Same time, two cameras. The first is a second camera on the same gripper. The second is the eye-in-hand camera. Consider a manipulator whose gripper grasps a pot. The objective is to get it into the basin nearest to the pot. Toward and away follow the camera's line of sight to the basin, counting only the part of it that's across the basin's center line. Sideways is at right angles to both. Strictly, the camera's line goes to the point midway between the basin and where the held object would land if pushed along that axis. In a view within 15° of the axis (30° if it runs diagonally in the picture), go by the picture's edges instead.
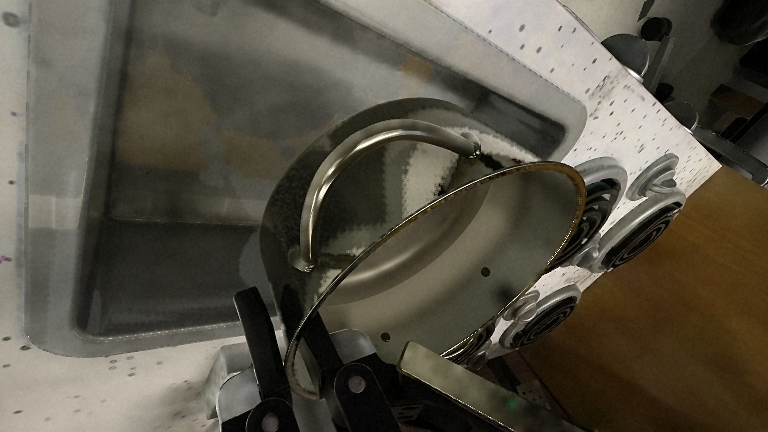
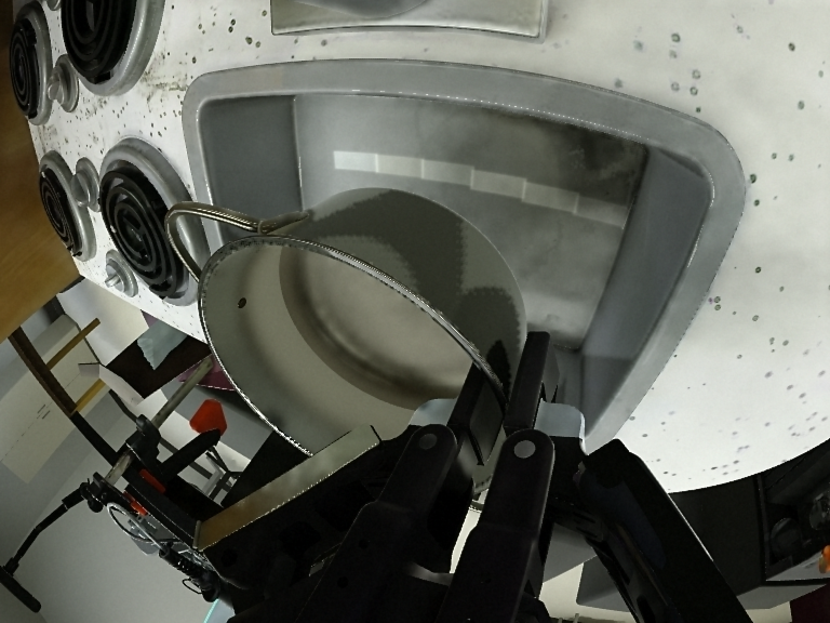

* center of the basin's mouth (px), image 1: [371, 216]
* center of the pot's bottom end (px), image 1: [376, 201]
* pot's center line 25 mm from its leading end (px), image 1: [402, 237]
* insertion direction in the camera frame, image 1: [-0.46, -0.66, 0.59]
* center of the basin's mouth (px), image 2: [395, 280]
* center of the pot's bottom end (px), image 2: [401, 302]
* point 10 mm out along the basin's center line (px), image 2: [385, 292]
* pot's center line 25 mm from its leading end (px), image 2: [377, 337]
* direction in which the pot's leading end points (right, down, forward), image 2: [0.38, -0.59, 0.71]
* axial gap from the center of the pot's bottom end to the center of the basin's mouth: 1 mm
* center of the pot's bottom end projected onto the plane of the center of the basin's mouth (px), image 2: [403, 300]
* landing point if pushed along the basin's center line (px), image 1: [374, 200]

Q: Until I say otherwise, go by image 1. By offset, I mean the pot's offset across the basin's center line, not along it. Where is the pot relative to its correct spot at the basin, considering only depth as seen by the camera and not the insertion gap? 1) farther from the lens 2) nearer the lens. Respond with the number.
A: 2

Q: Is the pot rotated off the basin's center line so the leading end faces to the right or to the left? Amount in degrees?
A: 1.0° left

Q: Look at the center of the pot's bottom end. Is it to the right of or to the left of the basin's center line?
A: right

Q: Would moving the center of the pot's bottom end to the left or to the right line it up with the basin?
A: left

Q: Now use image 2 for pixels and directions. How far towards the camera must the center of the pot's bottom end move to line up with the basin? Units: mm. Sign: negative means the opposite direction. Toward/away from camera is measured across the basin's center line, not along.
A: 7

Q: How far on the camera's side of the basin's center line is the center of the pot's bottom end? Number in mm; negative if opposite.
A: -7

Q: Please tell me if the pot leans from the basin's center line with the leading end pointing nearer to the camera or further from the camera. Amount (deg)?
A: 0.9° nearer
